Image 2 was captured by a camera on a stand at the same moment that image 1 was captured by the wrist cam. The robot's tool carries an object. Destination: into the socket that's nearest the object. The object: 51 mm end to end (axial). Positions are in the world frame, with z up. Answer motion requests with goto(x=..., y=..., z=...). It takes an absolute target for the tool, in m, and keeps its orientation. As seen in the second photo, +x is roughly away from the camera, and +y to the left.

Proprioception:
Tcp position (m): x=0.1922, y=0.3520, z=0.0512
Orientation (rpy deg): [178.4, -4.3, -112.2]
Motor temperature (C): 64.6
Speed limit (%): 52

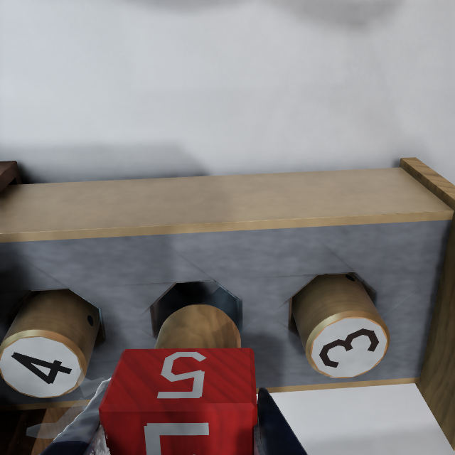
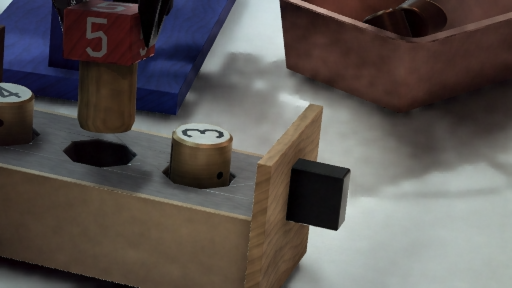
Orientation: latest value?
[178.4, -4.3, -112.2]
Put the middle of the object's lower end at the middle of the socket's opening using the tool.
goto(x=0.1906, y=0.3537, z=0.0406)
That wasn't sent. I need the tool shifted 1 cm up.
goto(x=0.1922, y=0.3520, z=0.0612)
